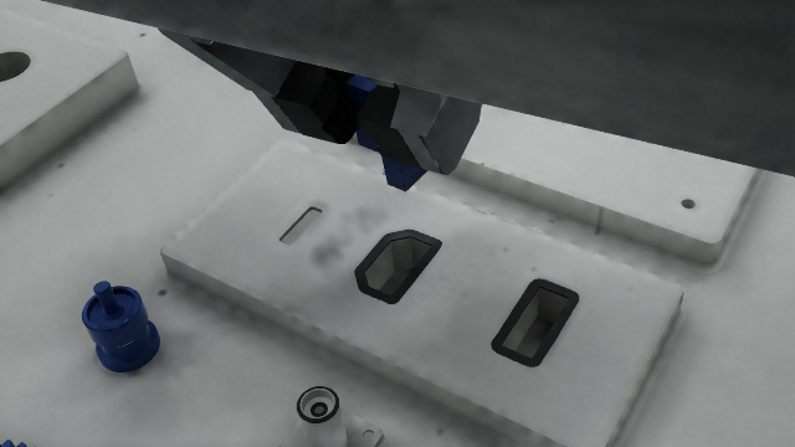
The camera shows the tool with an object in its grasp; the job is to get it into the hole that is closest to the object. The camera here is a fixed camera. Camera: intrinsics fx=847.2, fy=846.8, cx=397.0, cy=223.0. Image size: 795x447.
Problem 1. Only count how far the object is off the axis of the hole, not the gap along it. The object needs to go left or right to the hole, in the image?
Left
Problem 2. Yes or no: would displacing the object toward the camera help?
Yes
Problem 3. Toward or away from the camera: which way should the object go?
Toward the camera
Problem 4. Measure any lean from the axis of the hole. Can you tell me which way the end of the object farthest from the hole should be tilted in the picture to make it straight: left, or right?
Right
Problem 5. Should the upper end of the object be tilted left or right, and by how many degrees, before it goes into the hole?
Right, 5 degrees
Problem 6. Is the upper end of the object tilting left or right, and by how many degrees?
Left, 5 degrees
